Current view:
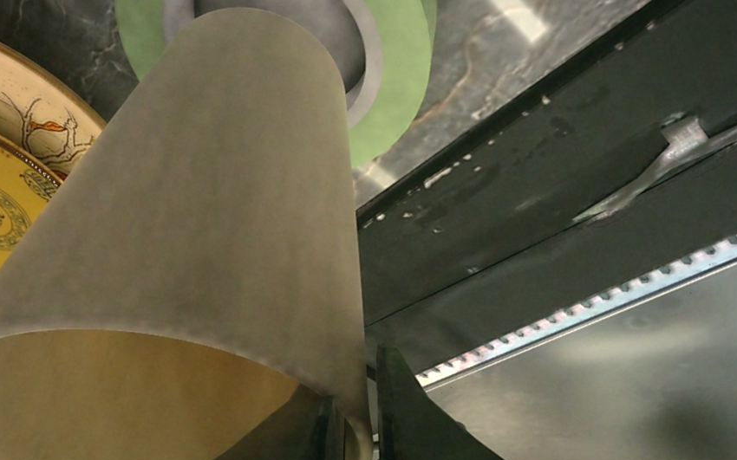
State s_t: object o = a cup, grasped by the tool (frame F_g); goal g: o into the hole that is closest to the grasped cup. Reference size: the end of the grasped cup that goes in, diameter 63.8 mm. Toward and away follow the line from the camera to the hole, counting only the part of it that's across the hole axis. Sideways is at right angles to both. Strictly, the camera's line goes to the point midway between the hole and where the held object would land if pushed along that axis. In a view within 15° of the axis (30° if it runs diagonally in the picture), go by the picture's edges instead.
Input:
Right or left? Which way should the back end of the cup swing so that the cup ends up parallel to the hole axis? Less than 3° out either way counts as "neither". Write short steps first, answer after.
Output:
Leading end at (256, 91)
50 mm back along its center line: (229, 190)
If it were straight, that would be at (212, 188)
The difference has a component of 16.1 px right
At about 3.61 px/mm, that's 16.1 / 3.61 = 4.5 mm
Its back end leans asin(4.5 / 50) = 5° that way, so its leading end points left
=> Left

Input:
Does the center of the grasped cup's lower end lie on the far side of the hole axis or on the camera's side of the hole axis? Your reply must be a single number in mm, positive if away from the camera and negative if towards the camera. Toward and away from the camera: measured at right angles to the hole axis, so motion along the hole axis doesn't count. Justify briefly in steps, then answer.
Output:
Leading end at (256, 91), hole at (272, 55)
Gap along the axis ≈ 10.7 mm
Pushed straight in, it lands at (264, 74)
Its miss has a component of 20.5 px away from the camera
Scale that way ≈ 2.44 px/mm
Offset = 20.5 / 2.44 = 8.4 mm
=> 8.4
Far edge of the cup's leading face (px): (229, 152)
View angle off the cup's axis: 35°
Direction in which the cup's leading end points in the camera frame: [0.03, -0.76, 0.65]
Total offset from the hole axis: 8.4 mm
